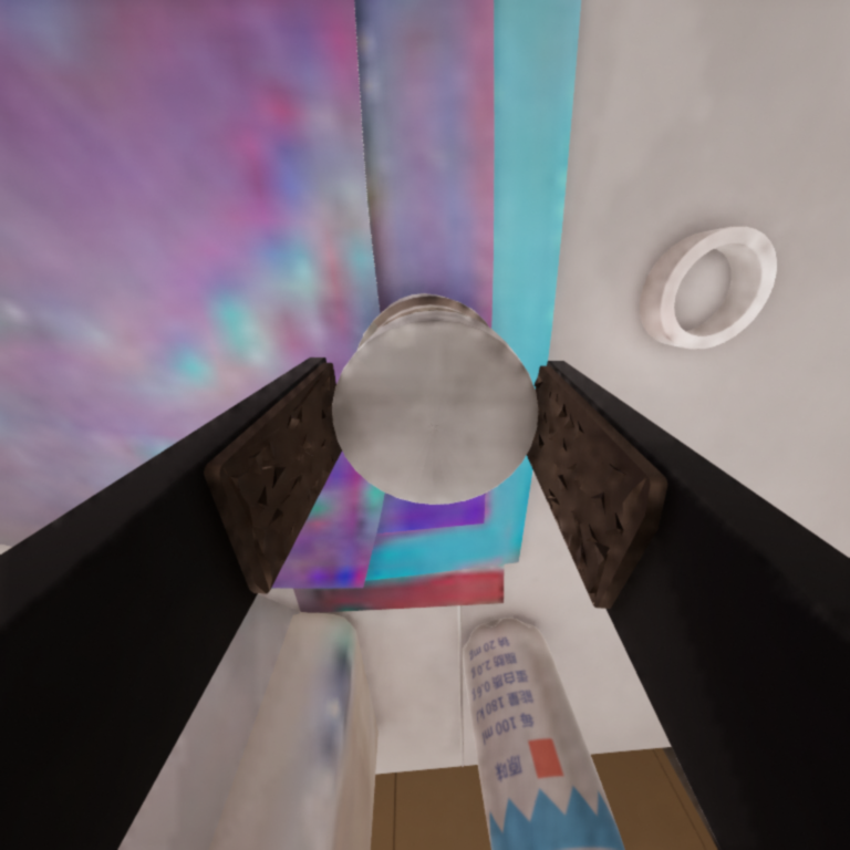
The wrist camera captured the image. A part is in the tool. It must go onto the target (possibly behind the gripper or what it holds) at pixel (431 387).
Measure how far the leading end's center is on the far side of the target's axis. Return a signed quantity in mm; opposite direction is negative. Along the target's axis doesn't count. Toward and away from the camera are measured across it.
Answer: +2
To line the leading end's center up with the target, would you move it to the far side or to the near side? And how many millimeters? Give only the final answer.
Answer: near side, 2 mm
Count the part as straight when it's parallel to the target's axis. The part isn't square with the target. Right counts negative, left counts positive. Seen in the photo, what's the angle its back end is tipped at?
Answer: 6°
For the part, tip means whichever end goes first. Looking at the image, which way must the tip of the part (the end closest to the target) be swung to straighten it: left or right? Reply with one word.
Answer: left
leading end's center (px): [434, 402]
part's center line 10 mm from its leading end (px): [433, 418]
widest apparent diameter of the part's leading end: 176 px
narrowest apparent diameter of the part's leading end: 162 px
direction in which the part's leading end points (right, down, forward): [0.04, -0.47, 0.88]
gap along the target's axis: 7 mm
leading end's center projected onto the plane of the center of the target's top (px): [432, 394]
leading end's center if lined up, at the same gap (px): [433, 395]
